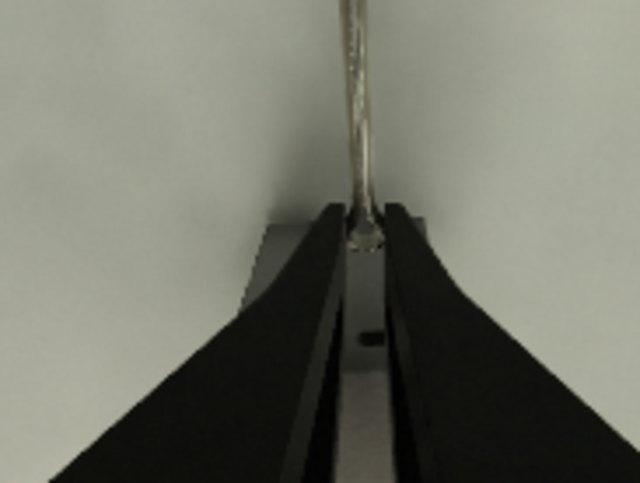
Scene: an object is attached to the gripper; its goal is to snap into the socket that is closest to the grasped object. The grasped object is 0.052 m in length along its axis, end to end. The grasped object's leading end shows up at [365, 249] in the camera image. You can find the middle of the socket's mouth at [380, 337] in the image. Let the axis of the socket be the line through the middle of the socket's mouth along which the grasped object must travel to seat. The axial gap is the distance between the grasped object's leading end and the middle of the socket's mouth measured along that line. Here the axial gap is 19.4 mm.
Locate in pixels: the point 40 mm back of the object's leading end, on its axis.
[355, 38]

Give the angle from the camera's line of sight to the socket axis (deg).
56°

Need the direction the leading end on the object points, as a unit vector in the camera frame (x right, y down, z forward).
[0.03, 0.85, 0.53]

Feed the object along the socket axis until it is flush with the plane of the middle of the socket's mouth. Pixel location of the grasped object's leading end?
[371, 343]

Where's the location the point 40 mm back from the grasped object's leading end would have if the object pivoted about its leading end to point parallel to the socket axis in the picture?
[351, 20]

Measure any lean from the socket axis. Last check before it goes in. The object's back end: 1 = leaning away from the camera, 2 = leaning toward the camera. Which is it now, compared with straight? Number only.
2

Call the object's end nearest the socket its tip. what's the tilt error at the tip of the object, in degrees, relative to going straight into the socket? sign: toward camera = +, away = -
-14°

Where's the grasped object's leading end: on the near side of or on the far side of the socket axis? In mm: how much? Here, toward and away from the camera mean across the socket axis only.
Near side, 1.7 mm

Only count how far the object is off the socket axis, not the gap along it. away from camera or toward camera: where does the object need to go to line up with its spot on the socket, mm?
away from camera, 1.7 mm

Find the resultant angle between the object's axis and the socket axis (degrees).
14°
